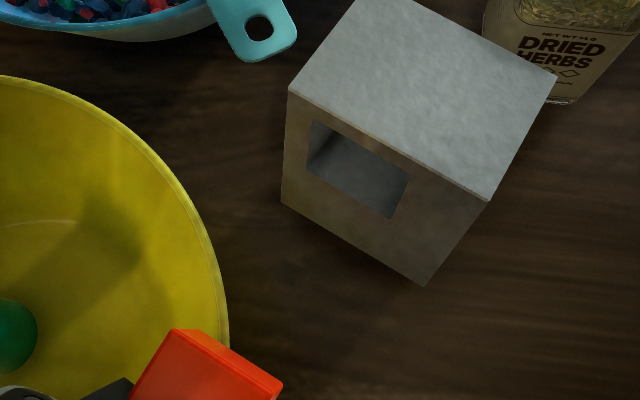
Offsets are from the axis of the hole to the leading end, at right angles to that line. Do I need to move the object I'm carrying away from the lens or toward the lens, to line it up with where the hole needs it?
I need to move it toward the lens.
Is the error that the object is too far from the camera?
Yes
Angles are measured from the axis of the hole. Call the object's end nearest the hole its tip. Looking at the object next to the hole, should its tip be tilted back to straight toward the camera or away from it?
Its tip should be tilted back away from the camera.
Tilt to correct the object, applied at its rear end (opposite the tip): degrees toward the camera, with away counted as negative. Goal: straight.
14°
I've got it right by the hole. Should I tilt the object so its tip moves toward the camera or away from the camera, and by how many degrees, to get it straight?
Tip away from the camera, 14°
